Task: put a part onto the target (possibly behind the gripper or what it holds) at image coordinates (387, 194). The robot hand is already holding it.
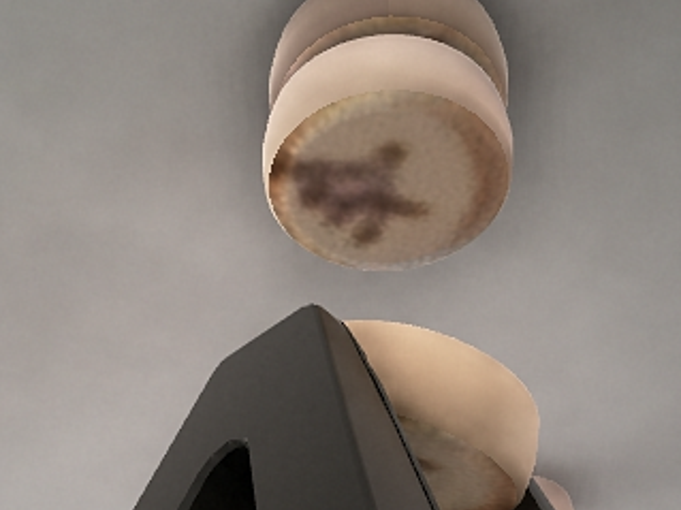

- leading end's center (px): [410, 386]
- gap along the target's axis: 18.9 mm
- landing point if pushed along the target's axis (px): [403, 249]
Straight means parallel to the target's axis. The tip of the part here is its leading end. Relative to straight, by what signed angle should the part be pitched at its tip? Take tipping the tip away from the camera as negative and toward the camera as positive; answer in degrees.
-7°
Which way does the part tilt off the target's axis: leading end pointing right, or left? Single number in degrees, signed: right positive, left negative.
17
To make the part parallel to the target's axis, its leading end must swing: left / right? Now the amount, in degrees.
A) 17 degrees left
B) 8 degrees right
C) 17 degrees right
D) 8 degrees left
A
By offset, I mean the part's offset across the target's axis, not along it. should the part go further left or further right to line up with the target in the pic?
further left
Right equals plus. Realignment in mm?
-1.4 mm
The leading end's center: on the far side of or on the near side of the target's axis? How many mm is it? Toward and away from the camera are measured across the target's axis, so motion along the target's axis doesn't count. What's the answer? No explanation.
8.5 mm to the far side
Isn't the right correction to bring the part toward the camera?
Yes
